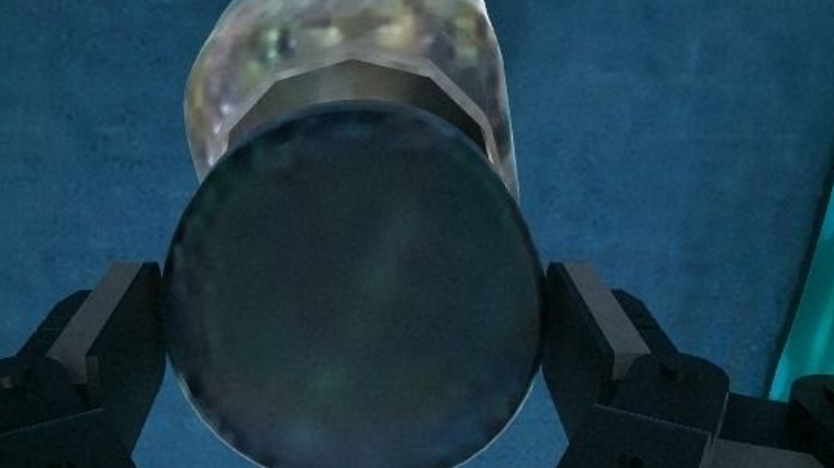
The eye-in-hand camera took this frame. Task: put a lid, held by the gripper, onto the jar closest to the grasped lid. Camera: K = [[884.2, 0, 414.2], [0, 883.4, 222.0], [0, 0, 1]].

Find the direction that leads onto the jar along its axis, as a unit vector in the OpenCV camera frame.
[-0.06, -0.37, 0.93]
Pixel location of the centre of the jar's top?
[357, 203]
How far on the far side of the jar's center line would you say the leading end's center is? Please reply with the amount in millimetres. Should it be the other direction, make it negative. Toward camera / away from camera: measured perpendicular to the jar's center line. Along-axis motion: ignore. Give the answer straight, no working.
6.7
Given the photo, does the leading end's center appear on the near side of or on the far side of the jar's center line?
Far side
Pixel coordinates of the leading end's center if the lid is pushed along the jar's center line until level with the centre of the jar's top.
[360, 234]
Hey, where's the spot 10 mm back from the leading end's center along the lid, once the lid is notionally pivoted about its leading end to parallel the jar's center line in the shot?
[360, 311]
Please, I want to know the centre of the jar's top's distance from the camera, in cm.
18.0 cm
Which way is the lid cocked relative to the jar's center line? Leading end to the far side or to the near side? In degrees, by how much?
Far side, 5 degrees
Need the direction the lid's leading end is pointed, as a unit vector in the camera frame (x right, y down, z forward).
[-0.06, -0.29, 0.95]
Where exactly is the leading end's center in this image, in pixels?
[360, 285]
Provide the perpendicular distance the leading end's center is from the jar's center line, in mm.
6.7 mm
